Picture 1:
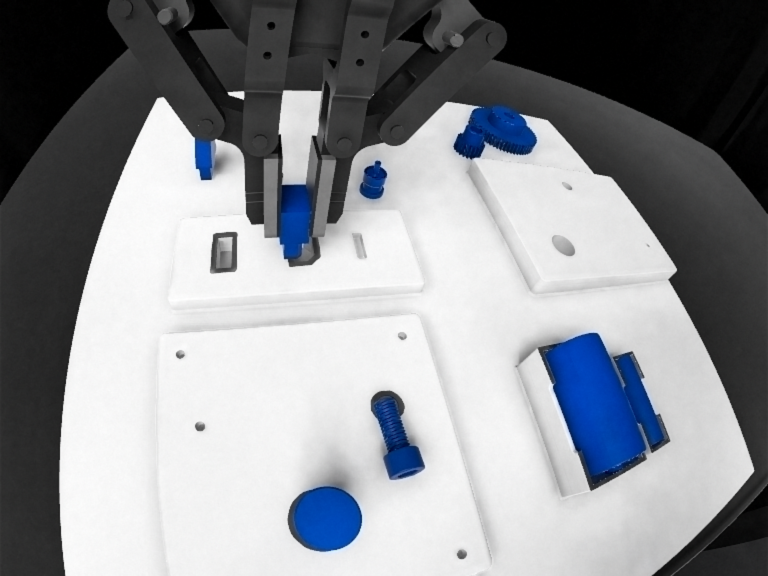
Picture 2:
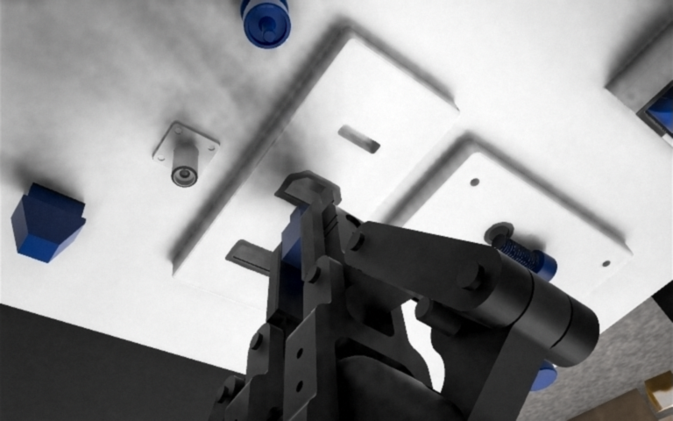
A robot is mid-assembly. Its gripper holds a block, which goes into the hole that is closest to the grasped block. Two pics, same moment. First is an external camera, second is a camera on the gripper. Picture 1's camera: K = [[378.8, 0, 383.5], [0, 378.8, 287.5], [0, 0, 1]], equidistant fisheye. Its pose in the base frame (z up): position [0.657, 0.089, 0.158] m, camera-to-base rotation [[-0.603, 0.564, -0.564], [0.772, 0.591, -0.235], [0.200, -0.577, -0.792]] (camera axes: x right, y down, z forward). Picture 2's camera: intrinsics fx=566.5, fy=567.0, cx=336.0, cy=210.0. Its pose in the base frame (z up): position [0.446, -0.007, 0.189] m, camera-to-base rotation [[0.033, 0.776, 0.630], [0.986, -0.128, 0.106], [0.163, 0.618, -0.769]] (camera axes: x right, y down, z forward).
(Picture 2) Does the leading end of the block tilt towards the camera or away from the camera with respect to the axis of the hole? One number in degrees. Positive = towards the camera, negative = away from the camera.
-6.9
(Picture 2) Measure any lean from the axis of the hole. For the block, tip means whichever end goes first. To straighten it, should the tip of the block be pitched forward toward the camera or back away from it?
The tip should be pitched forward toward the camera.
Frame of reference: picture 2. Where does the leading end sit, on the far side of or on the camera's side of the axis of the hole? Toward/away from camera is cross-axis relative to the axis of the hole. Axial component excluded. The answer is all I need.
Far side
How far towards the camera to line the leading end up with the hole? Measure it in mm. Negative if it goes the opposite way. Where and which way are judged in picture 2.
+7.3
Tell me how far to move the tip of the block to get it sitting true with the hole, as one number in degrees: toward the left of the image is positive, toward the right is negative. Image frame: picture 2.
4.3°
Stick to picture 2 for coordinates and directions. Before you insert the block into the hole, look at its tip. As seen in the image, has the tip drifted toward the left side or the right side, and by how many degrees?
The right side, 4.3 degrees
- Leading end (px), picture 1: (291, 246)
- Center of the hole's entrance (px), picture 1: (302, 246)
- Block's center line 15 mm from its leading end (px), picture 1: (292, 219)
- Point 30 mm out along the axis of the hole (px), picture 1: (305, 198)
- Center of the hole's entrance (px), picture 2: (312, 193)
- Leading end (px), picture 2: (314, 218)
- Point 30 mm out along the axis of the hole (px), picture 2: (324, 248)
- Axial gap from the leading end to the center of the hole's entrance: 5.1 mm
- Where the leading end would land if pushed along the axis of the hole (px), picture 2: (312, 209)
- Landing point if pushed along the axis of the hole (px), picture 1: (291, 254)
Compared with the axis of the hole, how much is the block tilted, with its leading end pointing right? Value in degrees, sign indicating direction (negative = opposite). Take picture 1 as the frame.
-1.0
